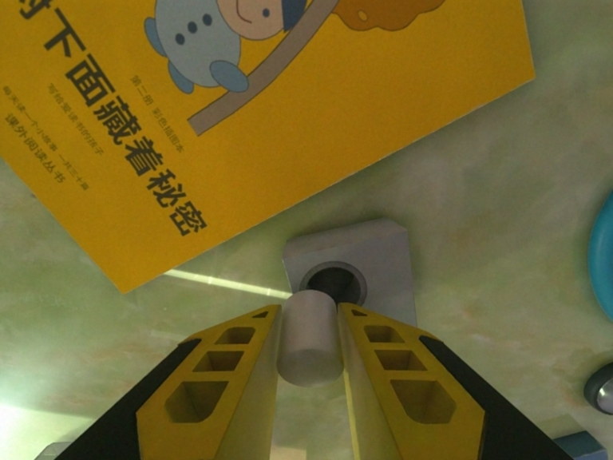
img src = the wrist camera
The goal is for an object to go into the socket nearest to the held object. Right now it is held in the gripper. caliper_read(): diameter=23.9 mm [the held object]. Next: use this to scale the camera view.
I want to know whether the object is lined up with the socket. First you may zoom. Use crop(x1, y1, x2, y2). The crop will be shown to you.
crop(200, 210, 390, 400)
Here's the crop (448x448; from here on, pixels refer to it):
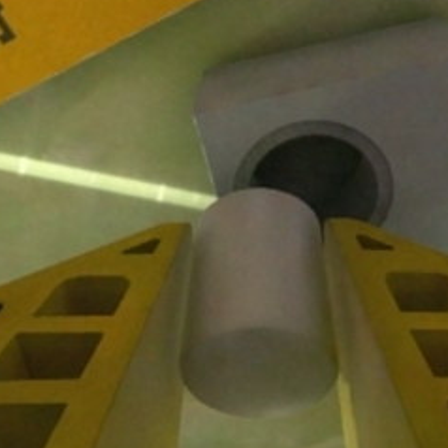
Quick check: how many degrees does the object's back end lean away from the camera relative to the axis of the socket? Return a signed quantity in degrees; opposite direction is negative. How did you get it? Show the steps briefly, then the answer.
If it were straight, the object would be seen about 38° from end-on
It's seen about 49° from end-on
Its back end leans 49 - 38 = 11° away from the camera, so its leading end points towards the camera
=> +11
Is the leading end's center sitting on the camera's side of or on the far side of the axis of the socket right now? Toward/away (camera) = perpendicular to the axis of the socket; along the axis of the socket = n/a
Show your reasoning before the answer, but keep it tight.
Leading end at (258,235), socket at (313,193)
Gap along the axis ≈ 3.2 mm
Pushed straight in, it lands at (257,224)
Its miss has a component of 25.3 px away from the camera
Scale that way ≈ 4.37 px/mm
Offset = 25.3 / 4.37 = 5.8 mm
=> Far side
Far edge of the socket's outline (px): (318,248)
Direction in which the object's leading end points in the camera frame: [0.01, -0.47, 0.88]
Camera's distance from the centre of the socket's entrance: 10.0 cm
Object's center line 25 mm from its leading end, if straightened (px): (260,348)
